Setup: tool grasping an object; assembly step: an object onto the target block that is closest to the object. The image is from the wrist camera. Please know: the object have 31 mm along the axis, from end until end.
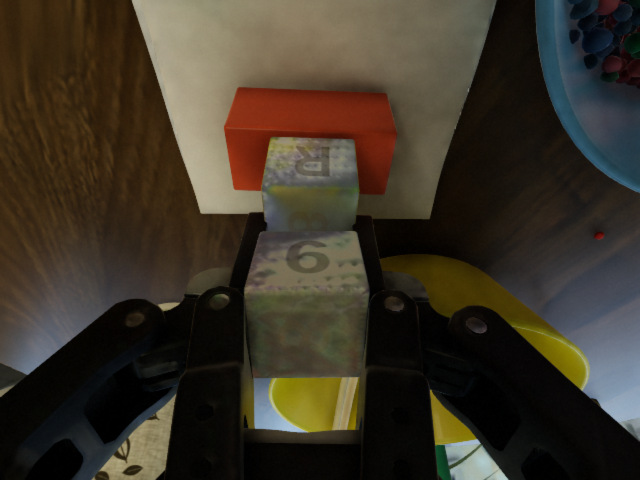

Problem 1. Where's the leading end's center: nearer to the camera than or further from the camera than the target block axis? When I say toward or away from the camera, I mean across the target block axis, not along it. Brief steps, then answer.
Leading end at (308, 270), target block at (309, 224)
Gap along the axis ≈ 11.5 mm
Pushed straight on, it lands at (309, 244)
Its miss has a component of 19.9 px further from the camera
Scale that way ≈ 2.12 px/mm
Offset = 19.9 / 2.12 = 9.4 mm
So: further
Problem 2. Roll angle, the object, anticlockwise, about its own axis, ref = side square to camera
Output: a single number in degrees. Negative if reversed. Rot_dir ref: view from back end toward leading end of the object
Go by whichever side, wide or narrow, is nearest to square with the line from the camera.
1
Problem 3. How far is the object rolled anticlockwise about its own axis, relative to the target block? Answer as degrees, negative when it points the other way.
1
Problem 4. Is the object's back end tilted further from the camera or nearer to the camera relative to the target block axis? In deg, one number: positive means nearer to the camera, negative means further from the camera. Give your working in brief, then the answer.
If it were straight, the object would be seen about 51° from end-on
It's seen about 33° from end-on
Its back end leans 51 - 33 = 18° nearer to the camera, so its leading end points further from the camera
So: 18
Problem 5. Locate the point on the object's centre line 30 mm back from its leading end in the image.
(307, 337)
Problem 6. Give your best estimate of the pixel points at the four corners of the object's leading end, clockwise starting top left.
(259, 229), (357, 229), (352, 307), (264, 307)
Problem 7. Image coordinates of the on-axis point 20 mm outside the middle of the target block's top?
(308, 273)
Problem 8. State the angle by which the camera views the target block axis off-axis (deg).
44 degrees
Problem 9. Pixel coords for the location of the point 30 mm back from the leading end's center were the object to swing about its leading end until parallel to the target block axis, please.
(305, 358)
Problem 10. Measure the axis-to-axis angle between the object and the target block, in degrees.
17 degrees
